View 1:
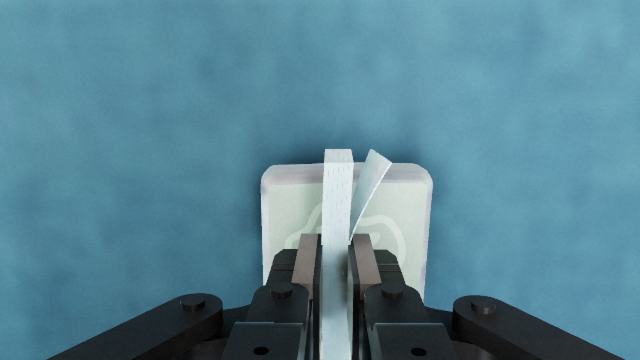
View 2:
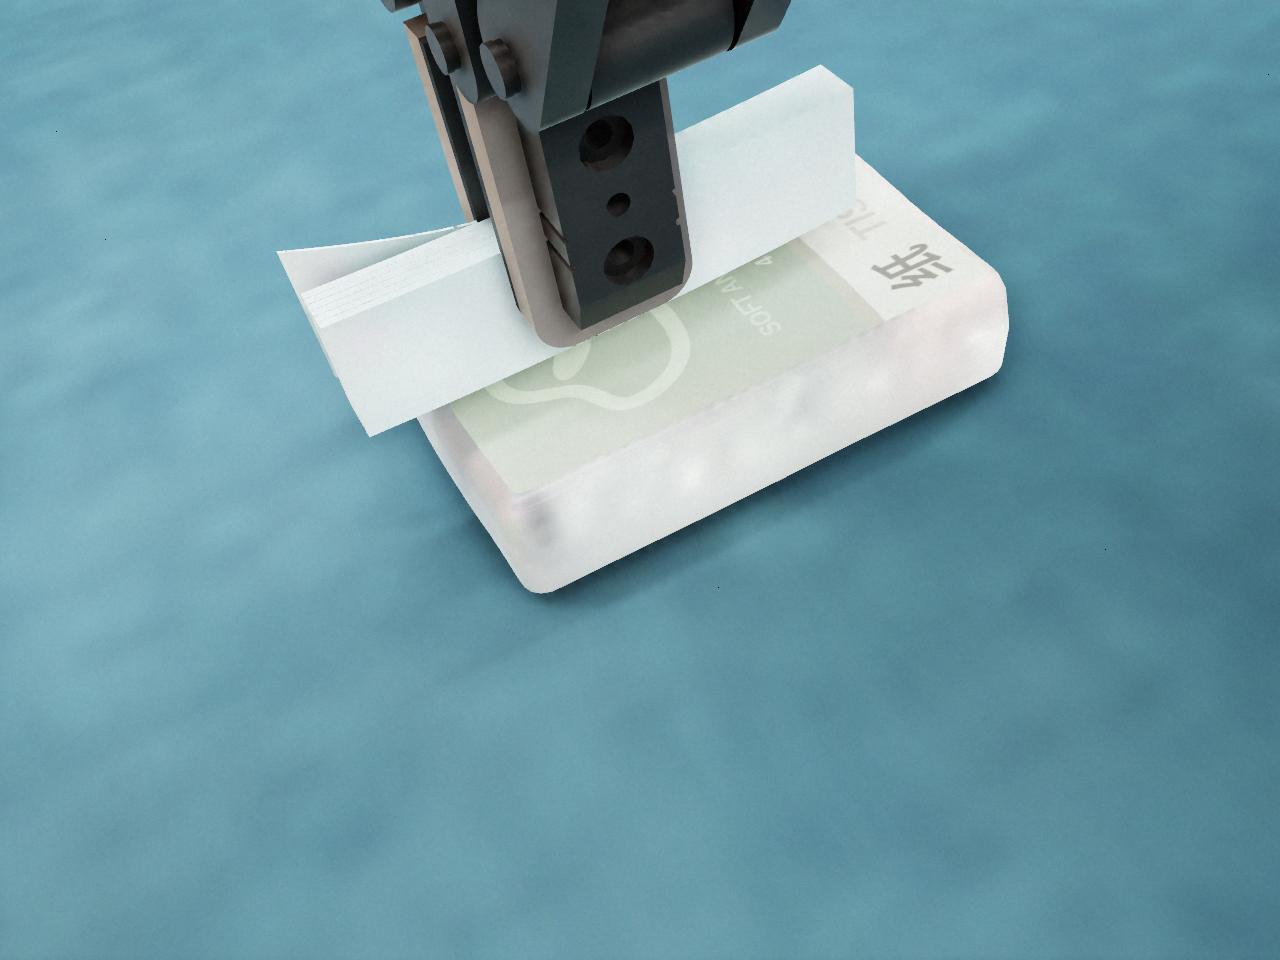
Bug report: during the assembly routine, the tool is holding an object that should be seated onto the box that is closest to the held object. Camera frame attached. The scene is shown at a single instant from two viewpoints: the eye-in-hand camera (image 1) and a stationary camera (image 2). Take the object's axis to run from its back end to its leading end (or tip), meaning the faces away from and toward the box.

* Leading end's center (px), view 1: [341, 264]
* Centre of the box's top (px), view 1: [346, 290]
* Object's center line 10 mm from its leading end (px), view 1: [342, 277]
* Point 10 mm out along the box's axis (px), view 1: [348, 305]
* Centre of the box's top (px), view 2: [674, 279]
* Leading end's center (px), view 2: [606, 297]
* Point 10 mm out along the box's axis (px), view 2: [665, 221]
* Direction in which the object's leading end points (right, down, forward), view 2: [0.15, 0.66, 0.74]
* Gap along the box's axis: 3.4 mm
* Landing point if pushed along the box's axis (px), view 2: [610, 316]
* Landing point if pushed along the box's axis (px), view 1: [341, 259]
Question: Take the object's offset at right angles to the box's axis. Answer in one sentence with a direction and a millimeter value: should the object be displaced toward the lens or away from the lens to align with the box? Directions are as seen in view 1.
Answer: It should be displaced 11.1 mm away from the lens.
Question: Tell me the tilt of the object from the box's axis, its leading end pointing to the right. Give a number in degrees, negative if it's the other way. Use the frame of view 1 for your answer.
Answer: 1
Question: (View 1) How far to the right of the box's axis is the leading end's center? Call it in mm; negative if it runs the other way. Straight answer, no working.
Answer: -0.3
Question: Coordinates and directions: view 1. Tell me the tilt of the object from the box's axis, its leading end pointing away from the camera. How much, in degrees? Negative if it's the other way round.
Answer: 1
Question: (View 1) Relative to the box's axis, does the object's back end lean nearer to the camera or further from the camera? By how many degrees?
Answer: 1 degree nearer
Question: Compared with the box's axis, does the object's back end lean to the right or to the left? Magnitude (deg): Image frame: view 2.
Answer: 1 degree left
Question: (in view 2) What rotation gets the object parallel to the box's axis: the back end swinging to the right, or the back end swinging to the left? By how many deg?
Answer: 1 degree right
